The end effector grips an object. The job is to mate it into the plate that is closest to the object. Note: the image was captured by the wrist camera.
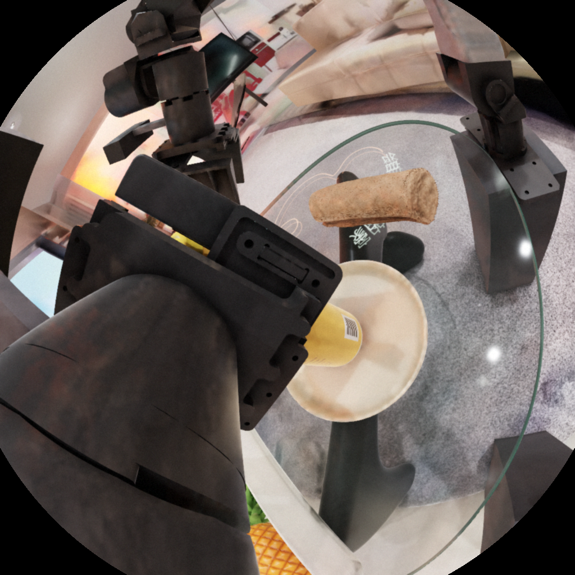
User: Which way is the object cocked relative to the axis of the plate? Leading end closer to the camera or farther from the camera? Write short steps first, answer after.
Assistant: If it were straight, the object would be seen about 35° from end-on
It's seen about 30° from end-on
Its back end leans 35 - 30 = 5° closer to the camera, so its leading end points farther from the camera
So: Farther

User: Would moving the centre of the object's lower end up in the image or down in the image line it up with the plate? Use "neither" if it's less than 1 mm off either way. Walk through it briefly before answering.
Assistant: Leading end at [336, 338], plate at [339, 336]
Gap along the axis ≈ 4.5 mm
Pushed straight in, it lands at [338, 339]
Its miss has a component of 2.3 px down in the image
Scale that way ≈ 0.86 px/mm
Offset = 2.3 / 0.86 = 2.7 mm
So: Up

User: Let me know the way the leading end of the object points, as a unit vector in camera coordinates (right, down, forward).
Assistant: [0.66, 0.31, 0.69]
